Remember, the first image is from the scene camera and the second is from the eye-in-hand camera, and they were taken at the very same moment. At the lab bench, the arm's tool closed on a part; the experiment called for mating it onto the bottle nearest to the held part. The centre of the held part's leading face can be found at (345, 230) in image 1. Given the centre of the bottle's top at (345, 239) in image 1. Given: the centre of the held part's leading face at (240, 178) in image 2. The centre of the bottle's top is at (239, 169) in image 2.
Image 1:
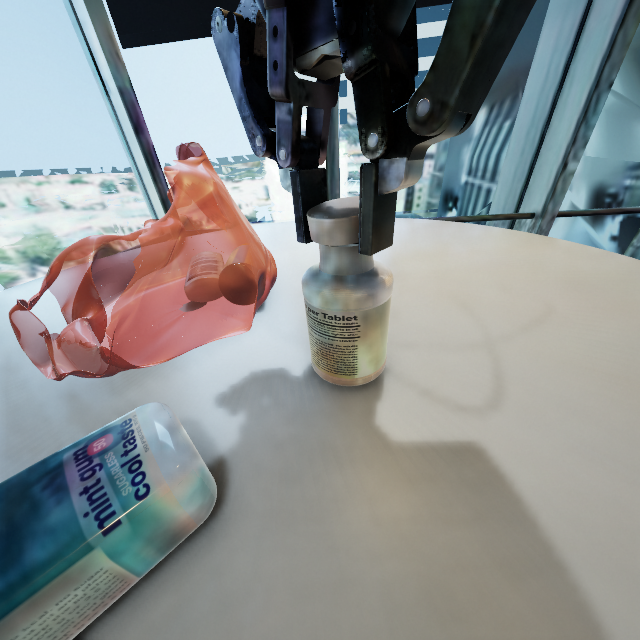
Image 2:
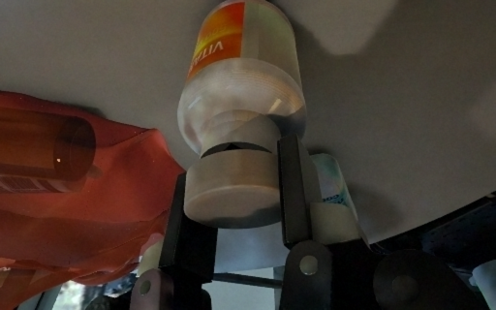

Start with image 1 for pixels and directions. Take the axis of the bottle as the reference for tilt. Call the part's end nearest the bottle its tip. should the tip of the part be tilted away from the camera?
no

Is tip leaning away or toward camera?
away

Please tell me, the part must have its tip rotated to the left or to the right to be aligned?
To the left.

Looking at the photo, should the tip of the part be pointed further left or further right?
It should be pointed further left.

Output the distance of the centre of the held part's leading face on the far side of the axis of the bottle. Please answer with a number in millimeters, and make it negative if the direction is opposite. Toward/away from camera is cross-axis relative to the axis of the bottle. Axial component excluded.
-0.5

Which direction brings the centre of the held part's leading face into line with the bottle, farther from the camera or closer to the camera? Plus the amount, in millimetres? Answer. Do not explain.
0.5 mm farther
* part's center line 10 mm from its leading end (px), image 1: (344, 212)
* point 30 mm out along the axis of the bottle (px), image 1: (344, 177)
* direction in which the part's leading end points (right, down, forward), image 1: [0.16, 0.77, 0.61]
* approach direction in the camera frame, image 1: [0.08, 0.84, 0.53]
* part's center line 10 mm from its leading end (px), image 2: (241, 204)
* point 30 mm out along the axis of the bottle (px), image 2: (235, 246)
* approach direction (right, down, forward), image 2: [0.03, -0.77, 0.63]
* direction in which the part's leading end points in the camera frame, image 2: [-0.05, -0.84, 0.54]
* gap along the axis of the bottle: 4.5 mm
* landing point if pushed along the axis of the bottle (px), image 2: (240, 169)
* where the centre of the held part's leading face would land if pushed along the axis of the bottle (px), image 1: (346, 239)

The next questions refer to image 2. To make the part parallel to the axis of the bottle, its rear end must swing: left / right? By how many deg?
5° left

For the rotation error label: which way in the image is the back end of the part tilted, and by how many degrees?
Right, 5°

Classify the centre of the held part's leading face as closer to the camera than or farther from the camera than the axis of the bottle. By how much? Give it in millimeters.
0.0 mm
